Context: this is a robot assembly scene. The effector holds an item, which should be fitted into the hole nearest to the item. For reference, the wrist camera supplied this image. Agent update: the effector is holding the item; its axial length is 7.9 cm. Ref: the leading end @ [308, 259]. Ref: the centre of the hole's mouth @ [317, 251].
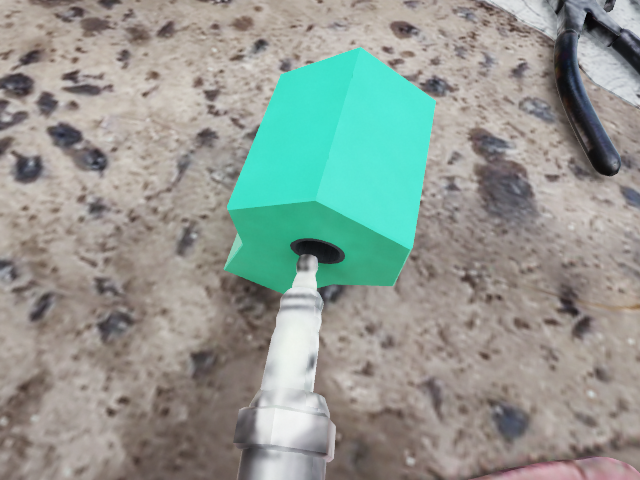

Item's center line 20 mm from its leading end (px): [296, 330]
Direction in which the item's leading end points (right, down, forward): [0.12, -0.83, 0.55]
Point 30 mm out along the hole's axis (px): [286, 363]
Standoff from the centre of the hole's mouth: 3 mm
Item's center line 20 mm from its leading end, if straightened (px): [287, 331]
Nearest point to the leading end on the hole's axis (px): [314, 260]
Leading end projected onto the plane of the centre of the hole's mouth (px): [310, 250]
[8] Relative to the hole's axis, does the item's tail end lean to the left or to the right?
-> Right
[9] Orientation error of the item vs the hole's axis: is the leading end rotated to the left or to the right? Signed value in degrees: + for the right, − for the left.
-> -6
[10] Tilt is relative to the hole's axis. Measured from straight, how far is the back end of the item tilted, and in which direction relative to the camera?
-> 9°, toward the camera
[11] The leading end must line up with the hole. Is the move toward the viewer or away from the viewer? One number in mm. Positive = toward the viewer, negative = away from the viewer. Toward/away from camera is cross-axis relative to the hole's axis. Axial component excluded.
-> 0
